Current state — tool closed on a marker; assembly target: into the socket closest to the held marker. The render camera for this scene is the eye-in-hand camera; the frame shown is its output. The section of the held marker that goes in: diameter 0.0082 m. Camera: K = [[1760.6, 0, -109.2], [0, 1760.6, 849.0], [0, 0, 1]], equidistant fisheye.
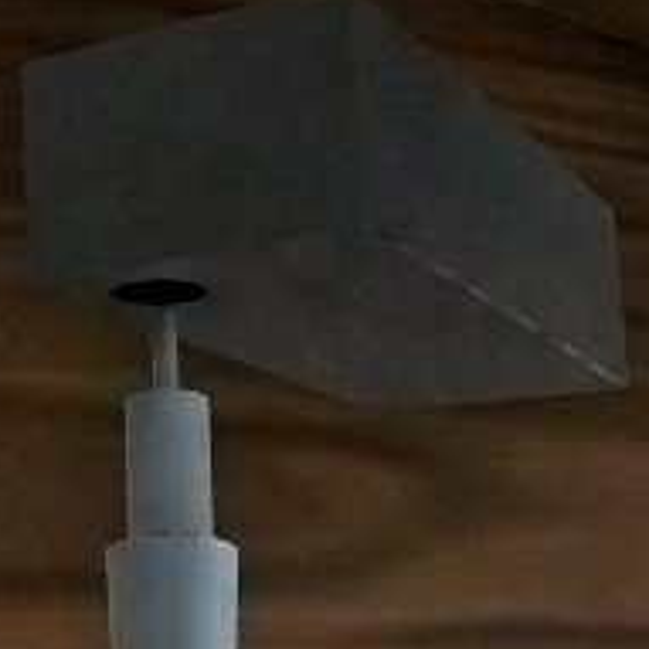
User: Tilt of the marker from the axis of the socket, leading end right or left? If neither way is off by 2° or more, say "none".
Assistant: none

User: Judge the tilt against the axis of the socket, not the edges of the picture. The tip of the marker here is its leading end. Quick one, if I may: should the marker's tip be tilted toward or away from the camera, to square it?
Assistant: Toward

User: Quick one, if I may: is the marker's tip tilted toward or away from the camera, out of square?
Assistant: Away

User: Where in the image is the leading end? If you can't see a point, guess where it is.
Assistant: (163, 306)

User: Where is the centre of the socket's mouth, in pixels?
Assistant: (158, 292)

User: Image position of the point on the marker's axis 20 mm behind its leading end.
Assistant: (169, 497)

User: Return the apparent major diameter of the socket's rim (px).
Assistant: 99

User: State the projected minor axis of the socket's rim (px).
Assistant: 25

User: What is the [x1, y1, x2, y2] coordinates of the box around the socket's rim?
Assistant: [109, 279, 207, 304]

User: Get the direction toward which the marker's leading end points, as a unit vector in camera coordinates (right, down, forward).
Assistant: [0.00, -1.00, 0.05]

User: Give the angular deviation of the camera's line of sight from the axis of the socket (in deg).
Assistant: 75.2

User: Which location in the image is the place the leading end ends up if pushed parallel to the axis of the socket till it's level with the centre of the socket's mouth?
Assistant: (162, 297)

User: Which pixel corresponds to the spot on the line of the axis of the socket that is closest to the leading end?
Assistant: (158, 302)

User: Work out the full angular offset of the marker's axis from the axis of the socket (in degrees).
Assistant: 5.8
